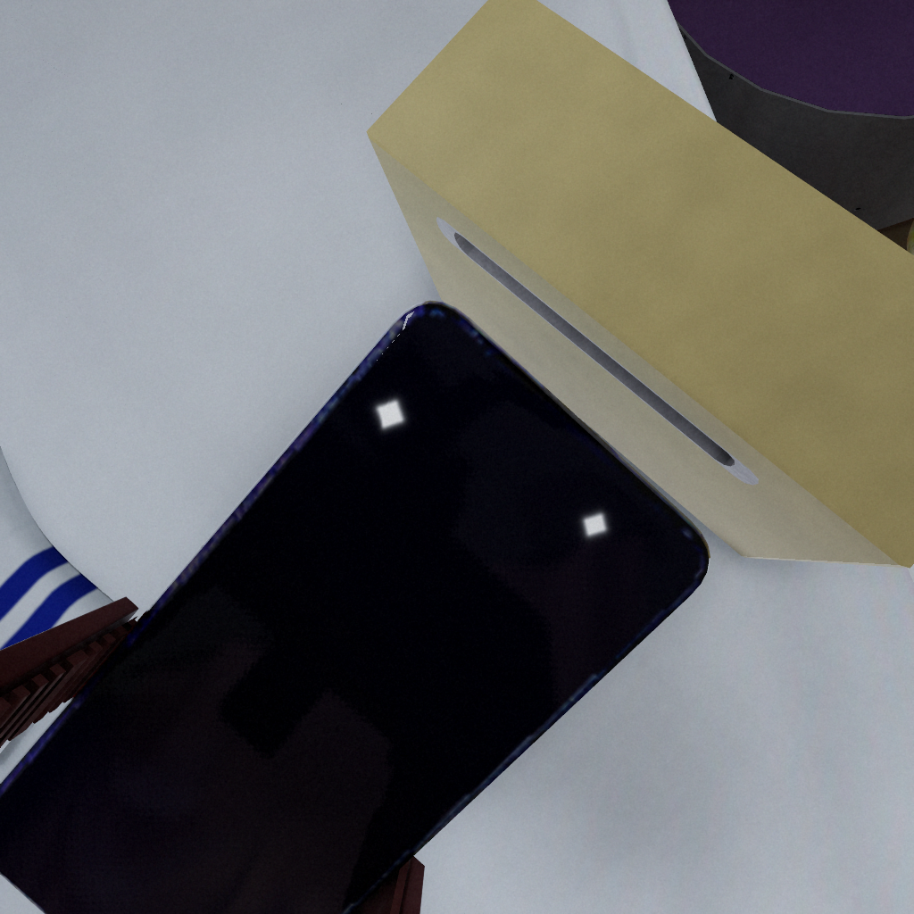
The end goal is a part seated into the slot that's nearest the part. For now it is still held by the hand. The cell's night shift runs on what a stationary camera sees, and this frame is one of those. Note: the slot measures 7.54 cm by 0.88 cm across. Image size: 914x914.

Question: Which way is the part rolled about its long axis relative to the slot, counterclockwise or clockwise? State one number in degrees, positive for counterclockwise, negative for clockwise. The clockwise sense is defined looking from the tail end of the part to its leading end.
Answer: -13.0
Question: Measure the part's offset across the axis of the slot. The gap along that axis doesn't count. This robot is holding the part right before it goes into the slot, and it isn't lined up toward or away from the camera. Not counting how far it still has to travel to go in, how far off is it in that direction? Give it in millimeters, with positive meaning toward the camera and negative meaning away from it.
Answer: +14.1 mm
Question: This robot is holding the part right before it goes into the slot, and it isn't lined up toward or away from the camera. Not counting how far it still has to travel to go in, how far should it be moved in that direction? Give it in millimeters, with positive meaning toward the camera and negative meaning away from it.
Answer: -14.1 mm
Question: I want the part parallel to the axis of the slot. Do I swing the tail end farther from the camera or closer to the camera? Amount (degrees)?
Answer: closer, 9.3°
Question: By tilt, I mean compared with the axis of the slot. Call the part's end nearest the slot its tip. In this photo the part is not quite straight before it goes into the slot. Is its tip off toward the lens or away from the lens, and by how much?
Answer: Toward the lens, 9.3°
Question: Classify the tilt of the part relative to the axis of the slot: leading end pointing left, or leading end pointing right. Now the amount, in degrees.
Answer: right, 0.5°
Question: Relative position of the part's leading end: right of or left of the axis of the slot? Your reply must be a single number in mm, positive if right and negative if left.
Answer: 9.2
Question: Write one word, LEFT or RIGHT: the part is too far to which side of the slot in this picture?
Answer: RIGHT
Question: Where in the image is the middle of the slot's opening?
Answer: (585, 344)
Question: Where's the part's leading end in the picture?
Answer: (580, 419)
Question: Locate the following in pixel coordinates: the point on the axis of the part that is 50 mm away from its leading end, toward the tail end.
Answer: (402, 605)
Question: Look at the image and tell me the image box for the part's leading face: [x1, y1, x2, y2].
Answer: [447, 296, 713, 541]
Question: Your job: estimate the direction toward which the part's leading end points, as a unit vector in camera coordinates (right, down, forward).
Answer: [0.67, -0.73, -0.16]
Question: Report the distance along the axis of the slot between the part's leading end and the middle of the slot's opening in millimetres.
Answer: 14.7 mm
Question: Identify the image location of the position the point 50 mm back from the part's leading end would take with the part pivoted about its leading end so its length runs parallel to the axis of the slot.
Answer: (395, 619)
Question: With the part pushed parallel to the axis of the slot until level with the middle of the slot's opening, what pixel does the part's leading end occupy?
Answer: (635, 360)
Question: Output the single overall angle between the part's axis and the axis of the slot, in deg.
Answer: 9.3°
